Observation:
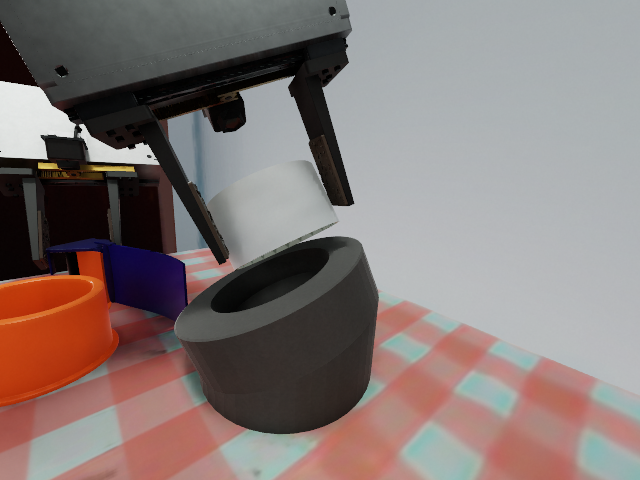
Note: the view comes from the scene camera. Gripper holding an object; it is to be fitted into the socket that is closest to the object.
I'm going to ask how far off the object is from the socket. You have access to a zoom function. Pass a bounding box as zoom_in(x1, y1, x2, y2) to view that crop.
zoom_in(110, 160, 410, 460)
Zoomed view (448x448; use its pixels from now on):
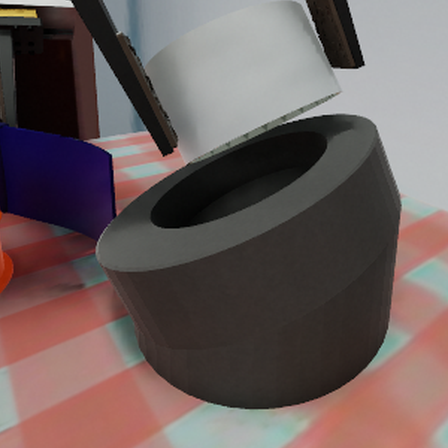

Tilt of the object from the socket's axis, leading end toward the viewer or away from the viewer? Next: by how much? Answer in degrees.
Toward, 15°

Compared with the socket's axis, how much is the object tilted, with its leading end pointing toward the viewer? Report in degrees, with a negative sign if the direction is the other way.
15

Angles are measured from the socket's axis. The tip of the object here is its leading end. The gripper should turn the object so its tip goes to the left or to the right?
So the tip goes to the left.

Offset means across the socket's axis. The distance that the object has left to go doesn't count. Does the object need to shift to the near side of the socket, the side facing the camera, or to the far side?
near

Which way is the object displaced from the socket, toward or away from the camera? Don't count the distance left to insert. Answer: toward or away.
away

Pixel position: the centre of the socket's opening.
(240, 172)

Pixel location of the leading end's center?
(266, 128)

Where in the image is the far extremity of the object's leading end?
(265, 131)

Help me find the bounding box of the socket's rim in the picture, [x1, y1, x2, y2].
[150, 131, 327, 228]

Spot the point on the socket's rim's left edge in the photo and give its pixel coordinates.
(151, 212)

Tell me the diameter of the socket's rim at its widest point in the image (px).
193 px

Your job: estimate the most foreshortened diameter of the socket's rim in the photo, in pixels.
57 px

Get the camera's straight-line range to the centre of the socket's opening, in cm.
19.0 cm

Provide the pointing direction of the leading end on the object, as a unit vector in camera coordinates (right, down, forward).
[0.43, 0.90, -0.01]

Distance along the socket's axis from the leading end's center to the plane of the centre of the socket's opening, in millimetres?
12.0 mm

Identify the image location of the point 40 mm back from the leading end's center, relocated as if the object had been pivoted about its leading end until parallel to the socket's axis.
(233, 48)

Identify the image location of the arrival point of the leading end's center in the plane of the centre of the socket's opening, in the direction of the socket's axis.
(276, 150)

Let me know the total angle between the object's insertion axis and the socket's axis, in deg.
15°
